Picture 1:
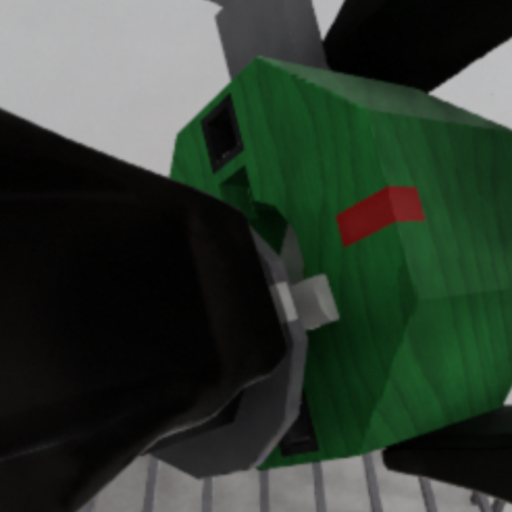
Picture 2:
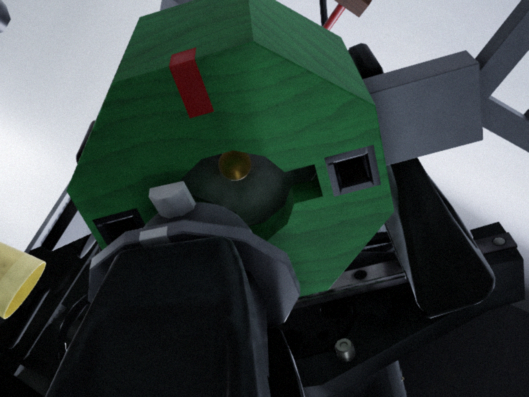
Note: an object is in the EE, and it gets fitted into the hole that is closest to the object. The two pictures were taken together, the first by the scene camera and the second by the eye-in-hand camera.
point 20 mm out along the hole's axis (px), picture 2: (237, 264)
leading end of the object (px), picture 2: (198, 234)

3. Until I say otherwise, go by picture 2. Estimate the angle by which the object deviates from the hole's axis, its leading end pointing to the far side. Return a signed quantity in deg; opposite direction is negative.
-12
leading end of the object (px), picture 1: (254, 327)

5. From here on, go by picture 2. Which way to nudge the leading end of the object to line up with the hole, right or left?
right

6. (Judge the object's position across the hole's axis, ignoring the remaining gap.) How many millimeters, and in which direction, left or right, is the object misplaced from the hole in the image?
8.0 mm, left
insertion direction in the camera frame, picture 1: [0.73, -0.13, 0.67]
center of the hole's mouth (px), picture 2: (236, 202)
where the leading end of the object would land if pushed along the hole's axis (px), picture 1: (277, 324)
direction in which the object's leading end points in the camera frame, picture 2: [-0.03, -0.74, 0.67]
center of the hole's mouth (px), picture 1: (256, 275)

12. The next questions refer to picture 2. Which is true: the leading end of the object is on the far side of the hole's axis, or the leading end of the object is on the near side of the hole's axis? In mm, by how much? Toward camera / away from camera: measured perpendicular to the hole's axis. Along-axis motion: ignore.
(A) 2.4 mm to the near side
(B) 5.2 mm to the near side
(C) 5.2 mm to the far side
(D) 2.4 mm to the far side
C

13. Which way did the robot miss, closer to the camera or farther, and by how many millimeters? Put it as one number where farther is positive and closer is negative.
+5.2 mm
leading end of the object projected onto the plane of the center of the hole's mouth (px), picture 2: (199, 220)
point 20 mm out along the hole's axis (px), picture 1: (151, 283)
